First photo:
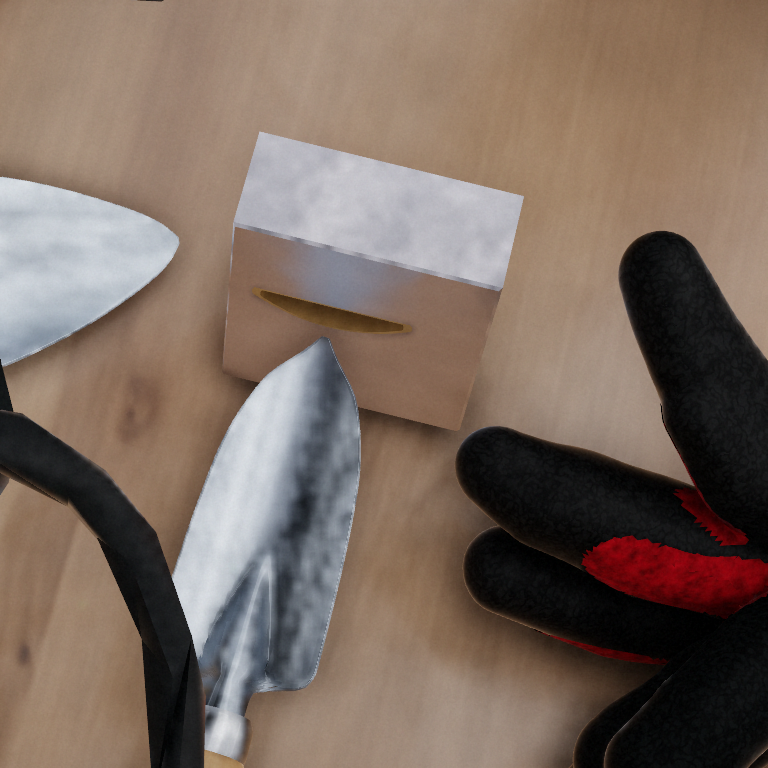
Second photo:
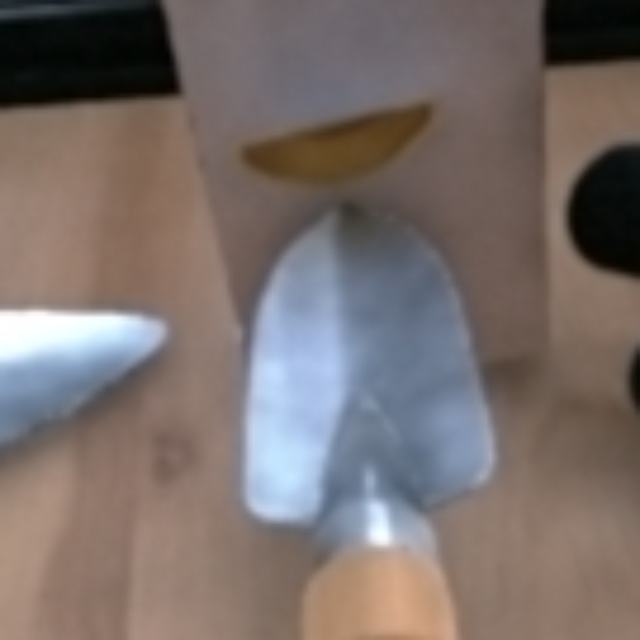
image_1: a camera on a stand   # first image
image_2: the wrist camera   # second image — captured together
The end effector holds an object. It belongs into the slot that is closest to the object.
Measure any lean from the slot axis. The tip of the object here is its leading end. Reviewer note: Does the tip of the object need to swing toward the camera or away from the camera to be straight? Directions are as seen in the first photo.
The tip needs to swing 7° away from the camera.

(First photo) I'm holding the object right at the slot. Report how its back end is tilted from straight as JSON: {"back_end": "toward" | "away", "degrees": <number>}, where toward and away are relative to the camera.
{"back_end": "away", "degrees": 7}

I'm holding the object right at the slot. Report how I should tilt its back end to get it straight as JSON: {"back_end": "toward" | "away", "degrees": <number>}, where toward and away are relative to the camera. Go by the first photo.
{"back_end": "toward", "degrees": 7}

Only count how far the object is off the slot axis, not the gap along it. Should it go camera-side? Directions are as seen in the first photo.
Yes.

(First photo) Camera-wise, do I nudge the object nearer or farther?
nearer
